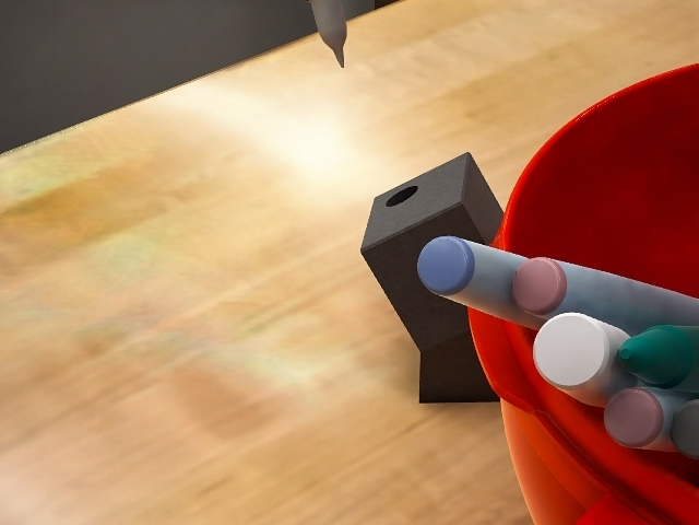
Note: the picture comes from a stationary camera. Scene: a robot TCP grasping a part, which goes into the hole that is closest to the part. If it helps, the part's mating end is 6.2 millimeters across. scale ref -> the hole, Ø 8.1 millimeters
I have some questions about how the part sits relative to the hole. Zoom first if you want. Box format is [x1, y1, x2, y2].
[250, 0, 520, 270]
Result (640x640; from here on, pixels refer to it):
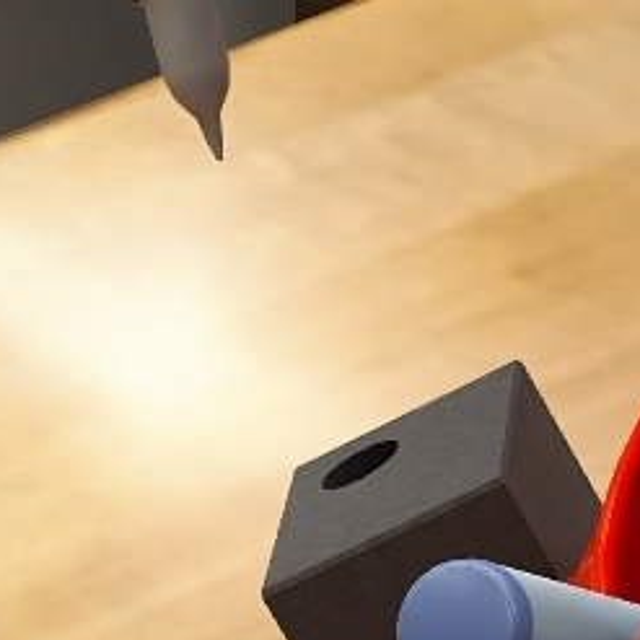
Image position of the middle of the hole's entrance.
[359, 465]
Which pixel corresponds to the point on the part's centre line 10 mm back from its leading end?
[190, 49]
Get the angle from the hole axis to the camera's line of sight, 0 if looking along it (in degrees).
73°
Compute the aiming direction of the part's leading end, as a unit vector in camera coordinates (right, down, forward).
[0.26, 0.97, 0.02]
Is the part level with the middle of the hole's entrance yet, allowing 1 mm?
no
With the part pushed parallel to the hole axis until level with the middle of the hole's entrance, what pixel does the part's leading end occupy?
[395, 461]
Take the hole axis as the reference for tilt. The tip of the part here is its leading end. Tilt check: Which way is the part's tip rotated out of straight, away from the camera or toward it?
The tip is rotated 17° toward the camera.
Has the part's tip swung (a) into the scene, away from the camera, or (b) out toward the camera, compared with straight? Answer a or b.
b
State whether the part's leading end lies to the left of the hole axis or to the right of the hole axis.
right
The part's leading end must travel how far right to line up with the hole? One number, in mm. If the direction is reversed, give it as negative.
-2.9
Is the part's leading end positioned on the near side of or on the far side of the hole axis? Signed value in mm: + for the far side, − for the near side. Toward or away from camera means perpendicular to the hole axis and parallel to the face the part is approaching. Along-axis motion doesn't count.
-4.6
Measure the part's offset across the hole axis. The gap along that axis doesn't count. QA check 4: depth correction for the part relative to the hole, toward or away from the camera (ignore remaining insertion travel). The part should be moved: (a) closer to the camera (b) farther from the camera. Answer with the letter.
b
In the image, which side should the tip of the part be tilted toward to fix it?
Right
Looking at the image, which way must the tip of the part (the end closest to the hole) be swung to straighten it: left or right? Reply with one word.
right
